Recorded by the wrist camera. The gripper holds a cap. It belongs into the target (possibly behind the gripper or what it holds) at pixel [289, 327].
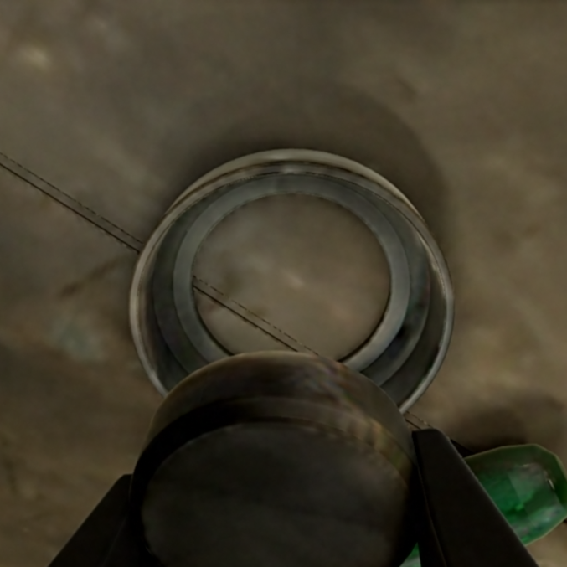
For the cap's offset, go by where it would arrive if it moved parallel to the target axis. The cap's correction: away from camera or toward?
Away from the camera.

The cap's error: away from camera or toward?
Toward the camera.

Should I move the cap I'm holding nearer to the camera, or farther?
I should move it farther.

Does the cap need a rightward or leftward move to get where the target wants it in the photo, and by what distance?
Rightward, 1.0 mm
